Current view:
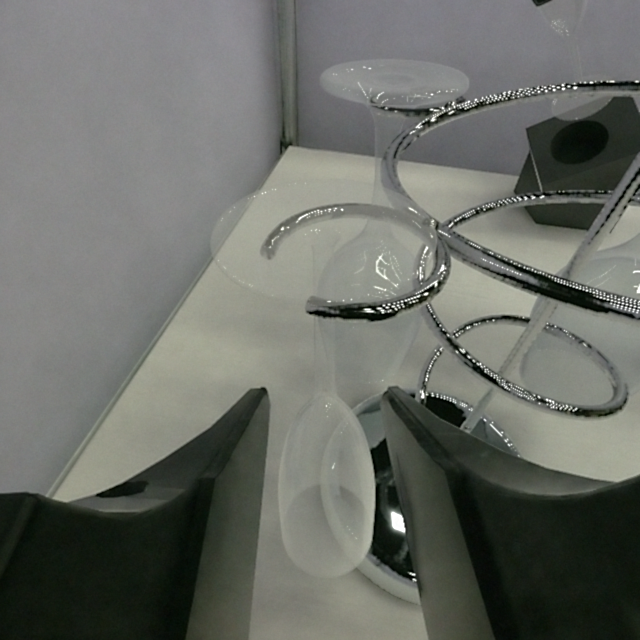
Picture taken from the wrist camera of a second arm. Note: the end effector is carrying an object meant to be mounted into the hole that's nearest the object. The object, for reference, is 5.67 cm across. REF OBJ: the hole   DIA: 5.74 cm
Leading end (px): [582, 98]
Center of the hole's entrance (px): [578, 142]
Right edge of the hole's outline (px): [608, 135]
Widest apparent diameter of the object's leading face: 69 px
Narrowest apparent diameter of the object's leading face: 38 px
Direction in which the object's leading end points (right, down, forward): [0.60, 0.38, 0.71]
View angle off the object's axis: 47°
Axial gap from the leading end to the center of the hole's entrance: 55 mm
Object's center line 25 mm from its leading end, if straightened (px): [581, 79]
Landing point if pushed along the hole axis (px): [583, 132]
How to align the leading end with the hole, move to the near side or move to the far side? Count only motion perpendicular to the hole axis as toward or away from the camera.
Near side
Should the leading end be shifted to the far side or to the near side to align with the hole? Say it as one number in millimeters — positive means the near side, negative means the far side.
+11
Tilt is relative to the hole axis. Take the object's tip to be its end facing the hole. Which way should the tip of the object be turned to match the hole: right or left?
Left
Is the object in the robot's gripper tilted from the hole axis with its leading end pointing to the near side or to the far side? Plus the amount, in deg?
5° to the near side
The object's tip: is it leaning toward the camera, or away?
toward
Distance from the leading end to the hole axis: 13 mm
